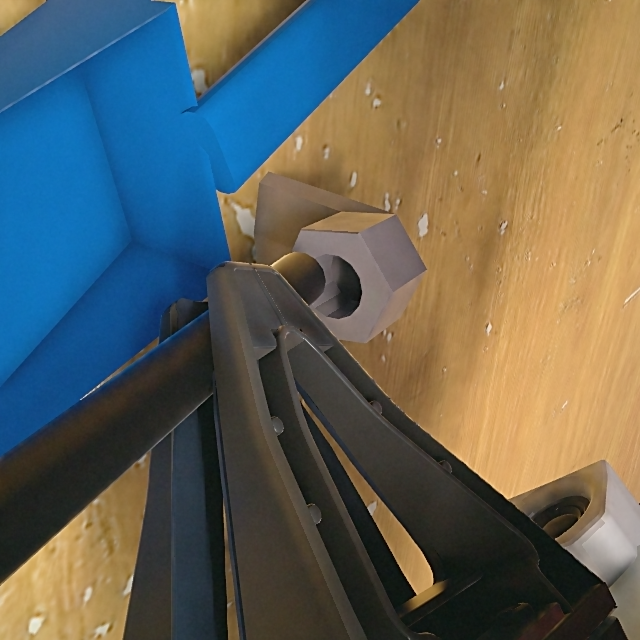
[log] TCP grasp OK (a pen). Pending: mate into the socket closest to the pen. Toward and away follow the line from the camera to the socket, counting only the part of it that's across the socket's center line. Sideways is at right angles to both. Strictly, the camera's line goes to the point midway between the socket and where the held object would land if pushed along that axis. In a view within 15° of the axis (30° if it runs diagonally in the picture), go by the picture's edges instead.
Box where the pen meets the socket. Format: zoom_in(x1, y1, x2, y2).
zoom_in(190, 130, 420, 360)
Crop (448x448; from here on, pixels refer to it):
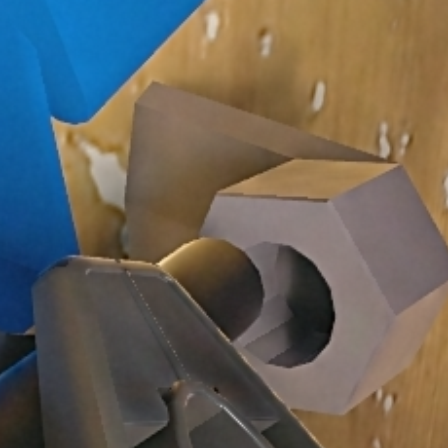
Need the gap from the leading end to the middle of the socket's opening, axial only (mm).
12.3 mm
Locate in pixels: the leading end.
[219, 284]
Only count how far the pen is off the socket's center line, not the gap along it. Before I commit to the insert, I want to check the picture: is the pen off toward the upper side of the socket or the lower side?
It's off toward the upper side in the picture.
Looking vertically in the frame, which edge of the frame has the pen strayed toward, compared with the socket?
The top edge
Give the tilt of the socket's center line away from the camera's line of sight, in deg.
35.4 degrees
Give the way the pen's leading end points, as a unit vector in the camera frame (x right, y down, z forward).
[0.38, -0.37, 0.85]
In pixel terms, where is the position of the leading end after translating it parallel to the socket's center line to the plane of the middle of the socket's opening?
[279, 253]
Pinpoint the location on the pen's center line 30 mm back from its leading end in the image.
[80, 396]
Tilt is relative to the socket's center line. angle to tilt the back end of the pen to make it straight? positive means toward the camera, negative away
-6.3°
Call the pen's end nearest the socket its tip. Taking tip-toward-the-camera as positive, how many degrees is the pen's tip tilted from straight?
-6.3 degrees
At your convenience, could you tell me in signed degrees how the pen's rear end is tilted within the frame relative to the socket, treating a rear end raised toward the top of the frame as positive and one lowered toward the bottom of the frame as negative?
-5.9°
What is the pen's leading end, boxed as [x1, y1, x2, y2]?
[172, 234, 268, 333]
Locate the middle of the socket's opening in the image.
[277, 305]
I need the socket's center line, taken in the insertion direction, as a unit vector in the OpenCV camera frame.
[0.52, -0.32, 0.79]
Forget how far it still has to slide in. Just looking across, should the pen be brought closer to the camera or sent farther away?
farther away
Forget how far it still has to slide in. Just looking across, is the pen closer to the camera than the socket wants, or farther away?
closer
